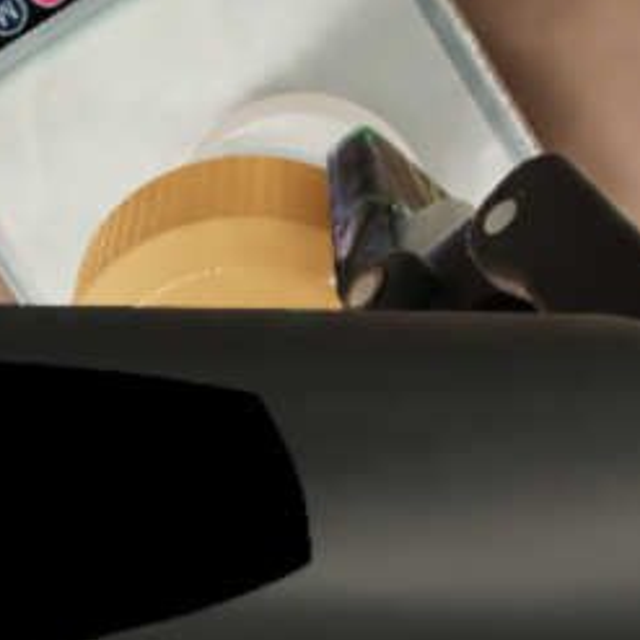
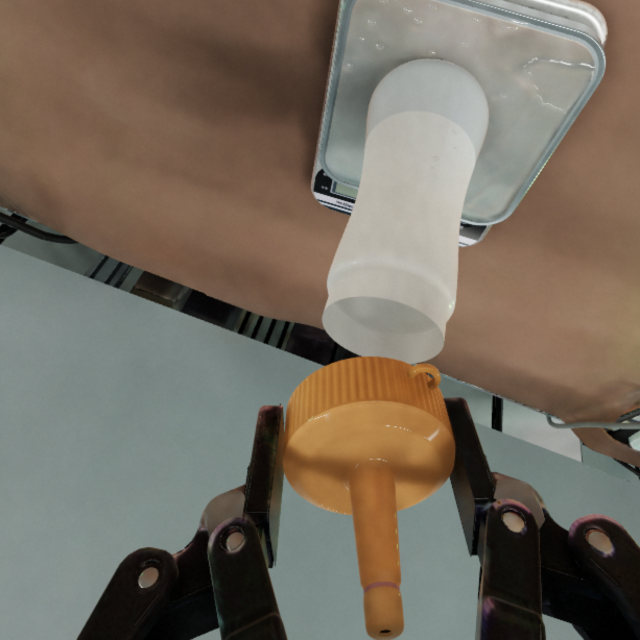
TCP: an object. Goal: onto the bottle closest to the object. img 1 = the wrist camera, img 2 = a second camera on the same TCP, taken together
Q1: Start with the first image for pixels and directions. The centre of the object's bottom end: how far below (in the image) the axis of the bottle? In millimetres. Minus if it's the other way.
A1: 1
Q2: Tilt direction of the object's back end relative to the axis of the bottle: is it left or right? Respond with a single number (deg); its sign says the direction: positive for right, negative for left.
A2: 2
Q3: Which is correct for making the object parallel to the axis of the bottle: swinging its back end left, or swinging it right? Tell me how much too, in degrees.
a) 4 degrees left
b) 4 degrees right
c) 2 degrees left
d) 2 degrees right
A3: c
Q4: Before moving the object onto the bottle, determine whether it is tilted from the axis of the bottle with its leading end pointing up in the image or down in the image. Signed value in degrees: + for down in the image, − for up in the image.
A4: -25
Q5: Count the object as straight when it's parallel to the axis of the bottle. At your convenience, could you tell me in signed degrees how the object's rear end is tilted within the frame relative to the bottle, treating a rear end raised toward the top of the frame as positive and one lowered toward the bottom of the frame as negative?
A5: -25°
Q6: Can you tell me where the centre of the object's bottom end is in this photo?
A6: [254, 315]
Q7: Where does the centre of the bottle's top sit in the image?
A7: [274, 277]
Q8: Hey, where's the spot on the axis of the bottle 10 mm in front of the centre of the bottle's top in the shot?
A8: [271, 283]
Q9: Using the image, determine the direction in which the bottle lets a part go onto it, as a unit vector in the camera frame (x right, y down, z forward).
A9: [0.01, -0.17, 0.99]
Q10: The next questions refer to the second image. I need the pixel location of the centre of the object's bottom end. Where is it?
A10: [365, 415]
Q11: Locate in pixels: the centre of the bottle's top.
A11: [387, 304]
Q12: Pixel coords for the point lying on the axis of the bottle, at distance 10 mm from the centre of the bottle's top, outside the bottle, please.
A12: [382, 325]
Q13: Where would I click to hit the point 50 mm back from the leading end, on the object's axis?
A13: [381, 586]
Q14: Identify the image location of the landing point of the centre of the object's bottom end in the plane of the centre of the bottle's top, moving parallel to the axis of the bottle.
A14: [389, 303]
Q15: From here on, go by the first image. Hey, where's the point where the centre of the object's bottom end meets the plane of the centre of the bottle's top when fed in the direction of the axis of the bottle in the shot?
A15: [272, 282]
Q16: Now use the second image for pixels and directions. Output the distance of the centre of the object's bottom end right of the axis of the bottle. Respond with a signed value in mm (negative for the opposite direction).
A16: 1
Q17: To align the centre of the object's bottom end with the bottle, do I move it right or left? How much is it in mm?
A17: Left, 1 mm
